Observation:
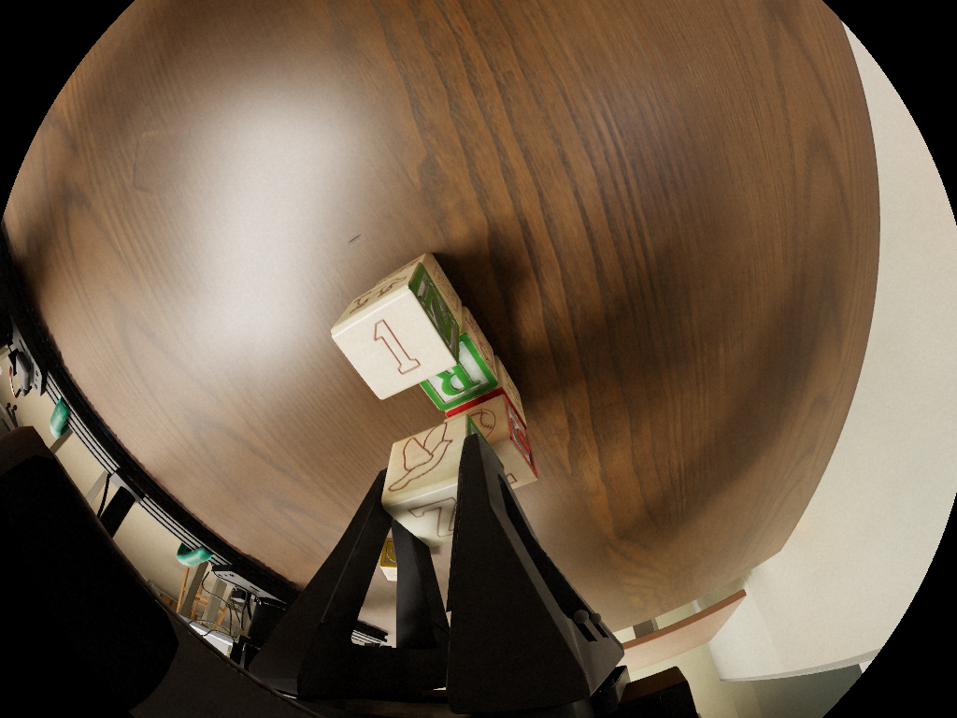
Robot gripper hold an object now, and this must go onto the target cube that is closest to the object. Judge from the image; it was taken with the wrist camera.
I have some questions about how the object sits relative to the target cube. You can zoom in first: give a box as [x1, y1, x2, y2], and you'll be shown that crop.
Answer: [310, 200, 630, 520]
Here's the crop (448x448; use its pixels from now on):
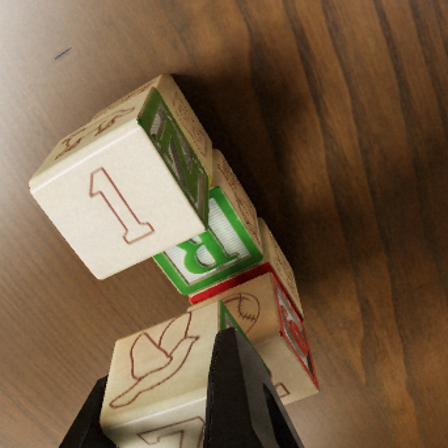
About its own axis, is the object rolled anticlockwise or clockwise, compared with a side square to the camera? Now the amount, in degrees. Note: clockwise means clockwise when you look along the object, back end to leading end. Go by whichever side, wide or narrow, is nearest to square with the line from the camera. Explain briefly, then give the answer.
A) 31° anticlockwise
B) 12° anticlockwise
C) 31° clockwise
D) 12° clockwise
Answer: Across its leading end, its midline runs from (147, 371) to (246, 334)
Square to the camera, that would run from (138, 350) to (251, 356)
So it's rolled about 31° anticlockwise
So: A
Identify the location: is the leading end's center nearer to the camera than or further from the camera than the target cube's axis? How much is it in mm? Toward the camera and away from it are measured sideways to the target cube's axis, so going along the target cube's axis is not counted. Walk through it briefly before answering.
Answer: Leading end at (195, 354), target cube at (199, 245)
Gap along the axis ≈ 31.4 mm
Pushed straight on, it lands at (197, 282)
Its miss has a component of 36.8 px further from the camera
Scale that way ≈ 2.67 px/mm
Offset = 36.8 / 2.67 = 13.8 mm
So: 13.8 mm further
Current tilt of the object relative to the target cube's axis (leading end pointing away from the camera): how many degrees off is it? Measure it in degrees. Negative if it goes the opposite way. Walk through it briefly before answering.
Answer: If it were straight, the object would be seen about 46° from end-on
It's seen about 46° from end-on
Its back end leans 46 - 46 = 0°
So: 0
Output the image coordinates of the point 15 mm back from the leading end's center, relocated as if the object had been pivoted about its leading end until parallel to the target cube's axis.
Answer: (194, 397)
